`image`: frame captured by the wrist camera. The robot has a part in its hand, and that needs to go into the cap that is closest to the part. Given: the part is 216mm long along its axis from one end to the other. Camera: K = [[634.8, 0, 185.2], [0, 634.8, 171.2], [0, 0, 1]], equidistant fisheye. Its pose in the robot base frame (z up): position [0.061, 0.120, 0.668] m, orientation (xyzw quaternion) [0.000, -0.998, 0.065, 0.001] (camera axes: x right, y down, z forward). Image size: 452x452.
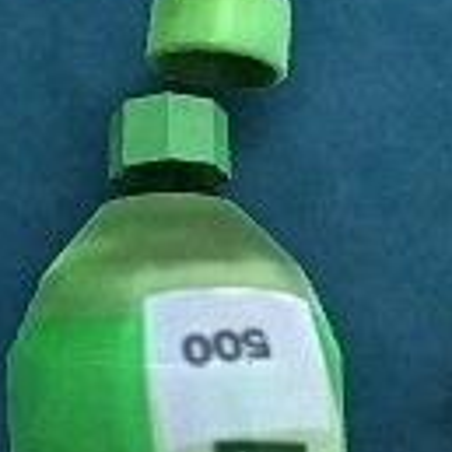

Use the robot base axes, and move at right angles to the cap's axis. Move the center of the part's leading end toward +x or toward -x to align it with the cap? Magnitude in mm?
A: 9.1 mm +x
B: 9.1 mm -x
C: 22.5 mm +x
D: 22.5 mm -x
B
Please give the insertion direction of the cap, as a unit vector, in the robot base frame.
[-0.11, -0.99, -0.01]
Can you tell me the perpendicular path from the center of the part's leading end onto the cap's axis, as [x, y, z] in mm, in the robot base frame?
[-9.1, 1.0, 5.6]
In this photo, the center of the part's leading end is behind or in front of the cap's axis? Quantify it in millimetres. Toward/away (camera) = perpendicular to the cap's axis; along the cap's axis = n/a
Can't tell exactly from this view: probably between 0.0 mm and 11.0 mm behind. A closer look or another angle would help.
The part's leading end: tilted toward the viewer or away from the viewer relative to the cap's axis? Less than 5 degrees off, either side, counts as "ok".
away
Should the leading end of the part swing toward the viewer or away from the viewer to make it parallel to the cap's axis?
toward
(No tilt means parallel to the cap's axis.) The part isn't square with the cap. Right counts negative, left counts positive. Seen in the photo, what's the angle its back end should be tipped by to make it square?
7.4°
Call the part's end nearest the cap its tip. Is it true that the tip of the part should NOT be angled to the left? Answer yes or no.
yes
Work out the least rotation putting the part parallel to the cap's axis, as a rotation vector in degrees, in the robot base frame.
[-10, 1, -8]
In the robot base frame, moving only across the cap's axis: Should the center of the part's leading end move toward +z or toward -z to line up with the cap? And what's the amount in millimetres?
Can't tell exactly from this view: somewhere between 3.0 mm +z and 14.0 mm +z. I'd look again from closer, or from another side.
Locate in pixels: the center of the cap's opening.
(215, 70)
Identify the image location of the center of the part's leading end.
(168, 116)
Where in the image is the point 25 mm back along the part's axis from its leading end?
(170, 227)
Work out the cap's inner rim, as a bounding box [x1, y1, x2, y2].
[153, 49, 278, 88]
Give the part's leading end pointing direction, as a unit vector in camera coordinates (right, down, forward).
[-0.02, -0.95, 0.30]
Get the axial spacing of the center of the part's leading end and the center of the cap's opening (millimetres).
10.1
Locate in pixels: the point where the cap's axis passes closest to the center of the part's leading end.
(211, 115)
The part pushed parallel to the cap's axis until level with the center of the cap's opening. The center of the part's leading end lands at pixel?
(174, 73)
